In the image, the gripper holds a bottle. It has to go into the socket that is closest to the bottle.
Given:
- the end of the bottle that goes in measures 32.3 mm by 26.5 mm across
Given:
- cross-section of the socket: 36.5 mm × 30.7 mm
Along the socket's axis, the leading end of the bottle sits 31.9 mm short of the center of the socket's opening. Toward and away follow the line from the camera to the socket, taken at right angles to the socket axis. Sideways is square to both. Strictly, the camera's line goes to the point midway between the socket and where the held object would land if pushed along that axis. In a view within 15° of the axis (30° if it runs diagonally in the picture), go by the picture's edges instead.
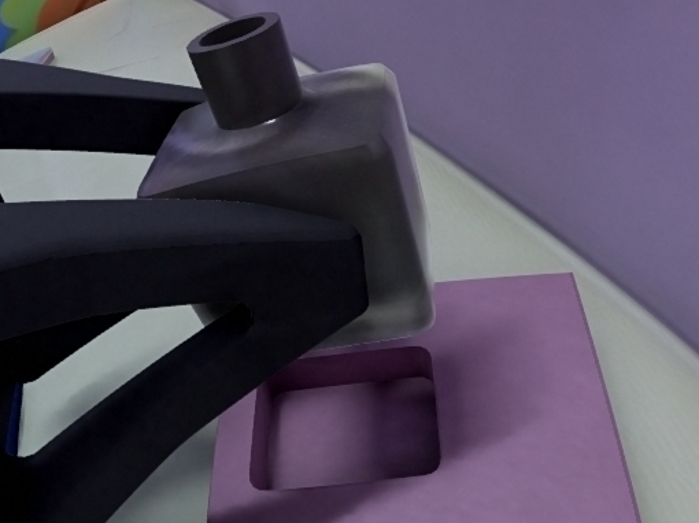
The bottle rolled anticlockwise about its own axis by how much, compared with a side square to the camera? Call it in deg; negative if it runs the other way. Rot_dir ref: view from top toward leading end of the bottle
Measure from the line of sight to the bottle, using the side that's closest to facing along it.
-17
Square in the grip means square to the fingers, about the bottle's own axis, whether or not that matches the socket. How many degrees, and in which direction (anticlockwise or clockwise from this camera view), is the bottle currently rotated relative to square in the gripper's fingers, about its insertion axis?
12°, clockwise
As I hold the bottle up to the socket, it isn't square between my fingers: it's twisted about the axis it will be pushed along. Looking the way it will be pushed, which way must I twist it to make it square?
Counterclockwise
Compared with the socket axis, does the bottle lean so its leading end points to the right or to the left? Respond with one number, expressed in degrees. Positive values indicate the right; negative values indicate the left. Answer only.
4
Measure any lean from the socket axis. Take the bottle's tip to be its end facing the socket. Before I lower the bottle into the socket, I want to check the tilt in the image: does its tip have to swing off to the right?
No
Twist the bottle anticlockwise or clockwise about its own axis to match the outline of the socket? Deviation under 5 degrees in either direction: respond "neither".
neither
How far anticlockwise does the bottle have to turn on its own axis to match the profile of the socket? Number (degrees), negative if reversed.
1
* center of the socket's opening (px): (342, 414)
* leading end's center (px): (331, 290)
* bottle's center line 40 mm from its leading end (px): (250, 55)
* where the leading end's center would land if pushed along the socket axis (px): (363, 409)
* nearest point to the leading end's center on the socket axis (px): (305, 296)
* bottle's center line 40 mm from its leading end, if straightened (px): (277, 48)
